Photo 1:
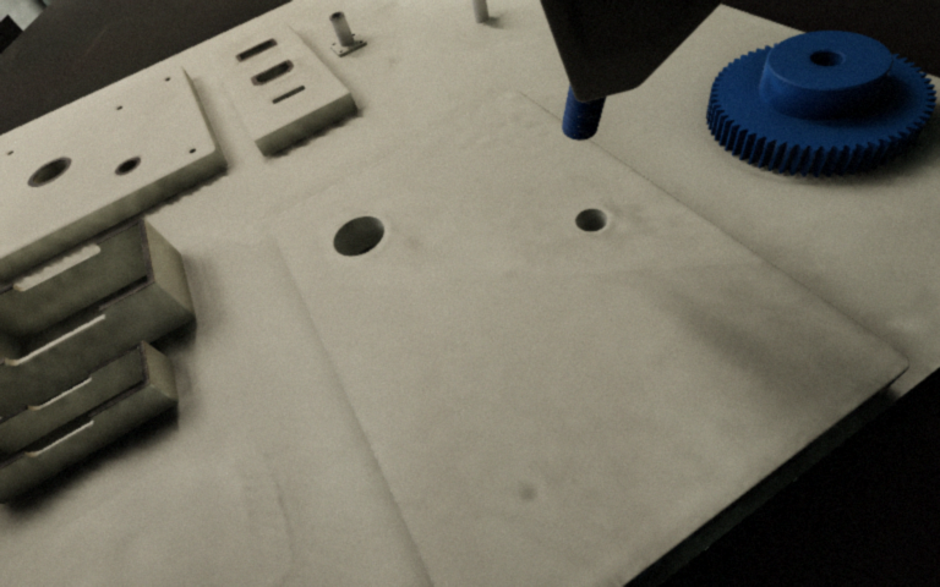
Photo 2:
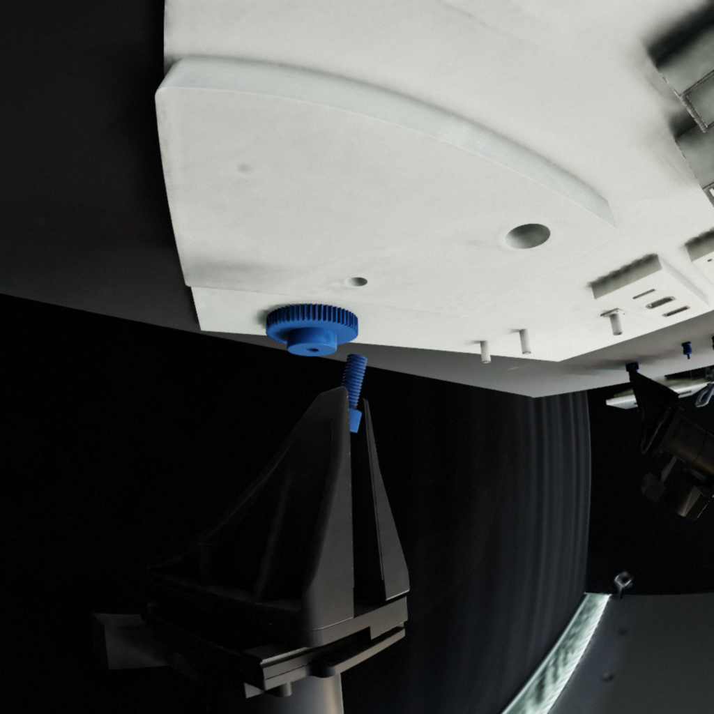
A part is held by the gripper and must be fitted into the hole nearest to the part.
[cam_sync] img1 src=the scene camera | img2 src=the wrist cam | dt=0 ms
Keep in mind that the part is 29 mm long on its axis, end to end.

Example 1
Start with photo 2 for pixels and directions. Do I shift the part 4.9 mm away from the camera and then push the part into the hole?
No. Tilt the part's back end 14° right, pivoting on its leading end. Then make that move, and push it straight in.
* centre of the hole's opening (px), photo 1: (591, 219)
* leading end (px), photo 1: (579, 127)
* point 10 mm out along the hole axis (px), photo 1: (591, 194)
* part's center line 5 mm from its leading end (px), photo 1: (583, 110)
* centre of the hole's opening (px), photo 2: (356, 282)
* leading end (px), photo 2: (357, 357)
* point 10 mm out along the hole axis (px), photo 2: (357, 303)
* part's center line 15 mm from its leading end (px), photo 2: (348, 394)
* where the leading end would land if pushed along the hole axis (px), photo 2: (356, 277)
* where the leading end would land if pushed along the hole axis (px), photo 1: (583, 230)
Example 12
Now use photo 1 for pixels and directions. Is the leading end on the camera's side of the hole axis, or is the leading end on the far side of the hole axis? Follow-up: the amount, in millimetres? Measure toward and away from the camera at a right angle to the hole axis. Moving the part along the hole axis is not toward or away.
camera's side, 4.2 mm
